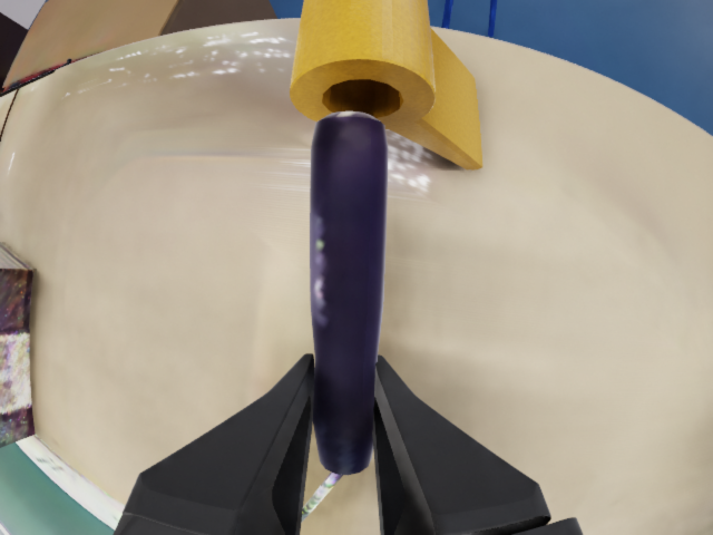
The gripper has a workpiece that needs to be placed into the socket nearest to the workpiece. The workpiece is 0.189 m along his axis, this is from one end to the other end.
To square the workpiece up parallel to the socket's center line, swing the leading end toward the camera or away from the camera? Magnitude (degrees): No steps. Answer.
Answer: Away, 13°
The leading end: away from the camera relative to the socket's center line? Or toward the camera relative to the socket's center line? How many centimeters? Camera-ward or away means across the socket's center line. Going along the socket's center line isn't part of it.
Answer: Toward, 0.2 cm
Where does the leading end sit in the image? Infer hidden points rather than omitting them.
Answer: (350, 116)
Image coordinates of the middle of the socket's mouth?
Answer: (362, 101)
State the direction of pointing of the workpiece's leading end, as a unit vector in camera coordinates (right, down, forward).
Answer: [0.03, -0.98, -0.21]
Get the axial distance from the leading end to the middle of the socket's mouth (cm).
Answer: 0.7 cm
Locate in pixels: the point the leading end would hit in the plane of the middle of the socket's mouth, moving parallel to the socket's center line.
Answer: (351, 97)
